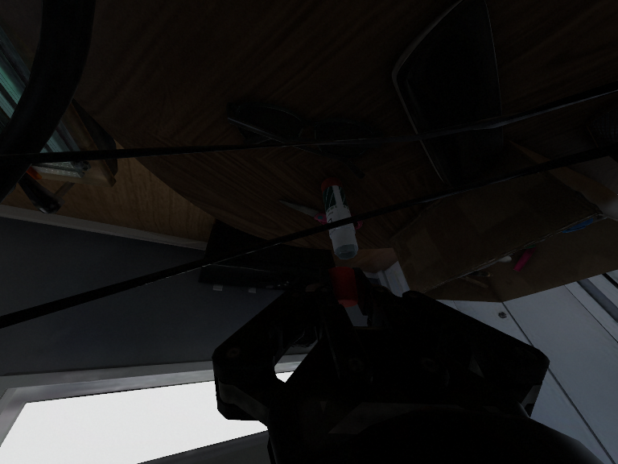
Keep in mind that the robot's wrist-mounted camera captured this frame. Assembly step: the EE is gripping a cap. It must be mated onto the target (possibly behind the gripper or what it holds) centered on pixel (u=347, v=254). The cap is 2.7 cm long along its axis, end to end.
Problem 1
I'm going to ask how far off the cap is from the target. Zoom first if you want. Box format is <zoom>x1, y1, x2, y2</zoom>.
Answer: <zoom>290, 220, 390, 320</zoom>
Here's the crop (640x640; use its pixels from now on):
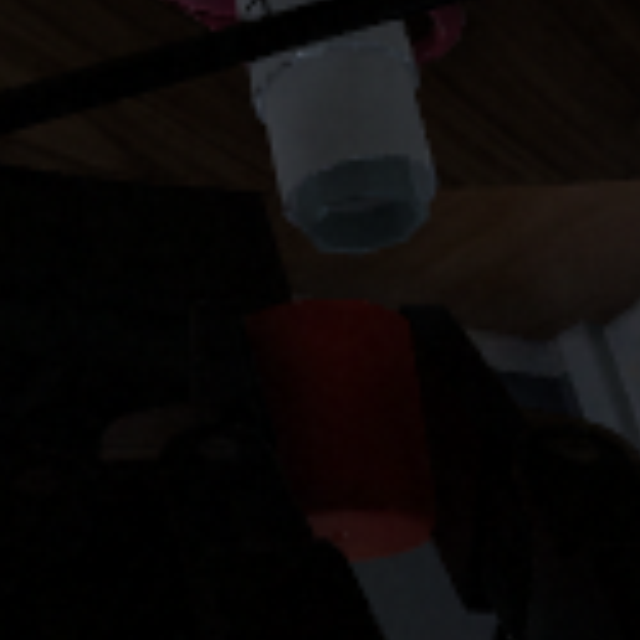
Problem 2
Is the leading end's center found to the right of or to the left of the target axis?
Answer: Left
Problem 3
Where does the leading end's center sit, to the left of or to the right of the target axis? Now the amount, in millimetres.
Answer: Left, 10.1 mm
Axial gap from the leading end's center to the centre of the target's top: 18.2 mm
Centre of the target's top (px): [365, 223]
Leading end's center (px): [317, 339]
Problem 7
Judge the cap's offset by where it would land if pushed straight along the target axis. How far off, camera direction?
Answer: 3.5 mm too close to the camera.
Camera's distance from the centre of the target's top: 18.3 cm
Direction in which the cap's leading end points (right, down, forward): [0.00, -0.81, 0.59]
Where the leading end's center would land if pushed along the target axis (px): [296, 225]
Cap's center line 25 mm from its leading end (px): [337, 526]
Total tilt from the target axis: 4 deg
